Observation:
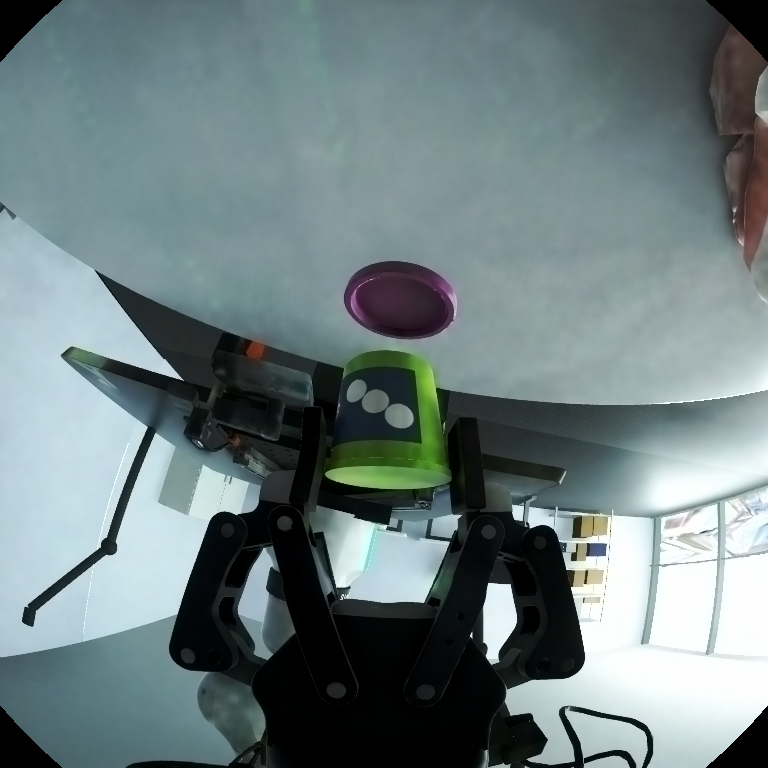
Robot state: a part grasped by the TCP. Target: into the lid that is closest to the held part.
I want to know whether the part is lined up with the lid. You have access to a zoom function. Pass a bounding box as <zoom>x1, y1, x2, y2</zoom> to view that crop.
<zoom>230, 210, 570, 550</zoom>
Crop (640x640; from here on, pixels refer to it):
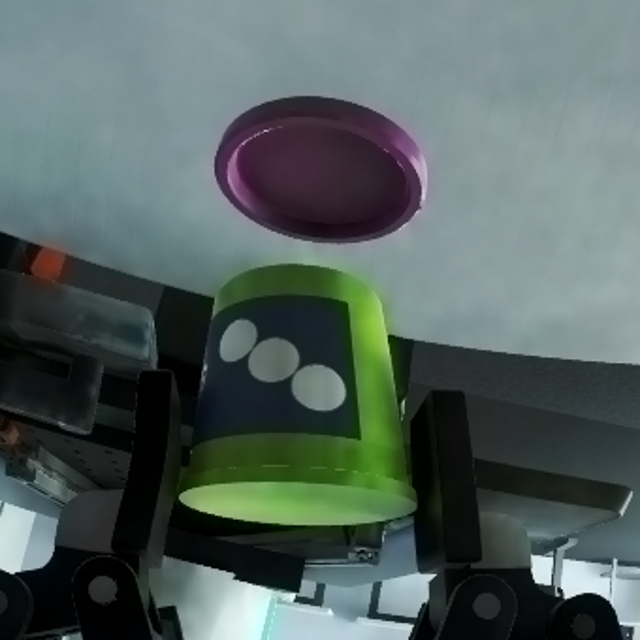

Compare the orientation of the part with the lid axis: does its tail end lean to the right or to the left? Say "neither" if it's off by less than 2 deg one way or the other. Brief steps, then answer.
Leading end at (297, 304)
30 mm back along its center line: (292, 430)
If it were straight, that would be at (271, 428)
The difference has a component of 20.8 px to the right
At about 4.8 px/mm, that's 20.8 / 4.8 = 4.3 mm
Its tail end leans asin(4.3 / 30) = 8° that way, so its leading end points to the left
=> Right

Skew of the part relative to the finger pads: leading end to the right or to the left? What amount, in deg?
0 deg

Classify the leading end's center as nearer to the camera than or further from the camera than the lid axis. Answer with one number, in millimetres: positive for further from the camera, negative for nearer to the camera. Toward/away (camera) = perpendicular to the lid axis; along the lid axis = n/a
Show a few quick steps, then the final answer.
Leading end at (297, 304), lid at (317, 188)
Gap along the axis ≈ 26.4 mm
Pushed straight in, it lands at (317, 212)
Its miss has a component of 23.6 px further from the camera
Scale that way ≈ 2.49 px/mm
Offset = 23.6 / 2.49 = 9.5 mm
=> 9.5

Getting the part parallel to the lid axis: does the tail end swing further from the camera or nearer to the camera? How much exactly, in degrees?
Further, 1 deg
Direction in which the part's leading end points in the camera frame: [0.04, -0.89, 0.45]
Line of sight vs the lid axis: 52 deg
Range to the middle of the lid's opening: 15.4 cm
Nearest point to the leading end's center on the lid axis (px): (297, 282)
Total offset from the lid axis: 9.5 mm
